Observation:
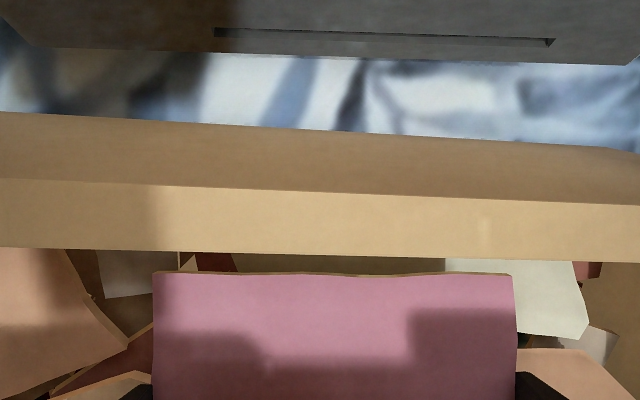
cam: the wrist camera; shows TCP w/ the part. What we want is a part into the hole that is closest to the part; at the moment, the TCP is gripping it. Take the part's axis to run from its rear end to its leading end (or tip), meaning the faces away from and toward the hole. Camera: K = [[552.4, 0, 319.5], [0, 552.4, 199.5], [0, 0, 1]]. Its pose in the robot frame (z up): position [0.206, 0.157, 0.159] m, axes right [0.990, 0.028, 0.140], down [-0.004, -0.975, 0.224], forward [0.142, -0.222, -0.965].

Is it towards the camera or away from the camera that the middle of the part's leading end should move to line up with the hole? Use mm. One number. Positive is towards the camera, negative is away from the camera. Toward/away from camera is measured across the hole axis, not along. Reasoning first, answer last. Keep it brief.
Leading end at (330, 271), hole at (382, 37)
Gap along the axis ≈ 48.2 mm
Pushed straight in, it lands at (335, 41)
Its miss has a component of 3.6 px away from the camera
Scale that way ≈ 2.37 px/mm
Offset = 3.6 / 2.37 = 1.5 mm
Answer: 1.5
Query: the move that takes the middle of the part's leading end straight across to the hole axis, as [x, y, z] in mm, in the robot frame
[9.3, 0.9, 3.4]
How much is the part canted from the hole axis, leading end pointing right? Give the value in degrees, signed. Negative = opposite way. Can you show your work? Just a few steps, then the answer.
Leading end at (330, 271)
20 mm back along its center line: (331, 374)
If it were straight, that would be at (328, 380)
The difference has a component of 1.8 px right
At about 5.29 px/mm, that's 1.8 / 5.29 = 0.3 mm
Its rear end leans asin(0.3 / 20) = 1° that way, so its leading end points left
Answer: -1
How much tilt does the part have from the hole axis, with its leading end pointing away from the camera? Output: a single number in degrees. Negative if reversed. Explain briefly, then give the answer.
If it were straight, the part would be seen about 85° from end-on
It's seen about 99° from end-on
Its rear end leans 99 - 85 = 14° away from the camera, so its leading end points towards the camera
Answer: -14
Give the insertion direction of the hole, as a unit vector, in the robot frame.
[0.06, 0.91, -0.42]
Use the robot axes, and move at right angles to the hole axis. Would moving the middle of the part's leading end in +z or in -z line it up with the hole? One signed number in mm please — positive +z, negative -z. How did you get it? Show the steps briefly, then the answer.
Move right ≈ 9.8 mm, along [0.98, 0.03, 0.21]
Move away from the camera ≈ -1.5 mm, along [0.20, -0.42, -0.88]
z: 9.8 × 0.21 + -1.5 × -0.88 = 3.4 mm
Answer: 3.4
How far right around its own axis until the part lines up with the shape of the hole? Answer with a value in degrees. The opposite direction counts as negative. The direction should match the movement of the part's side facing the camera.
3
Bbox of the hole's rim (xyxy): [210, 27, 556, 47]
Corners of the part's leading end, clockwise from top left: (152, 273), (158, 270), (507, 270), (512, 272)
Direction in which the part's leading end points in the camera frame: [-0.01, -1.00, -0.03]
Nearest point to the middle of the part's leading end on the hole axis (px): (382, 272)
